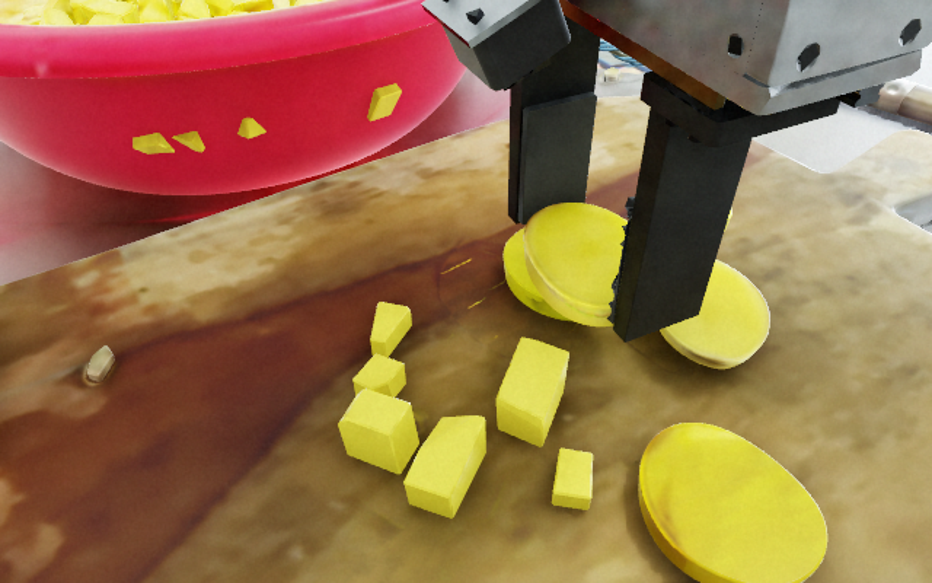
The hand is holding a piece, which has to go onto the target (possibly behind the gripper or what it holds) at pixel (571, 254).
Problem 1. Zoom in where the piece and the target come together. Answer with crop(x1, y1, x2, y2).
crop(330, 130, 780, 580)
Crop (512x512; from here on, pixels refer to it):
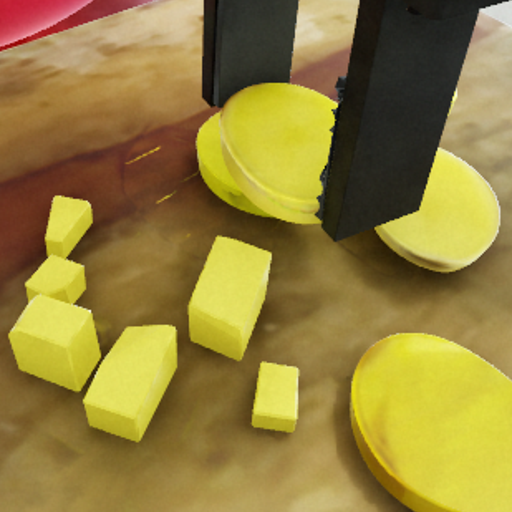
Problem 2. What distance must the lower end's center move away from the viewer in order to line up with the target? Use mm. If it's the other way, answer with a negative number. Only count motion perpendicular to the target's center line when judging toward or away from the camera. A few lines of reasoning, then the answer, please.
Lower end at (291, 162), target at (274, 141)
Gap along the axis ≈ 20.0 mm
Pushed straight on, it lands at (285, 209)
Its miss has a component of 66.0 px toward the viewer
Scale that way ≈ 1.95 px/mm
Offset = 66.0 / 1.95 = 33.8 mm
Answer: 33.8
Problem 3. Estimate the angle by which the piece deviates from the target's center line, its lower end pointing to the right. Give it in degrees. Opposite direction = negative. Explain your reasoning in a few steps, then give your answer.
Lower end at (291, 162)
10 mm back along its center line: (295, 136)
If it were straight, that would be at (295, 136)
The difference has a component of 0.3 px to the left
At about 3.41 px/mm, that's 0.3 / 3.41 = 0.1 mm
Its tail end leans asin(0.1 / 10) = 1° that way, so its lower end points to the right
Answer: 1
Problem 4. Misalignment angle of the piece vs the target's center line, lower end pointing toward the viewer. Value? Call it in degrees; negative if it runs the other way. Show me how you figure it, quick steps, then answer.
Lower end at (291, 162)
10 mm back along its center line: (295, 136)
If it were straight, that would be at (295, 136)
The difference has a component of 0.2 px away from the viewer
At about 2.08 px/mm, that's 0.2 / 2.08 = 0.1 mm
Its tail end leans asin(0.1 / 10) = 1° that way, so its lower end points toward the viewer
Answer: 1
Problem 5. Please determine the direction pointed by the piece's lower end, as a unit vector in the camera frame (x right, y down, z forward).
[0.01, 0.75, 0.66]
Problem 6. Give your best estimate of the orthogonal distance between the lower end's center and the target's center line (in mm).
34.5
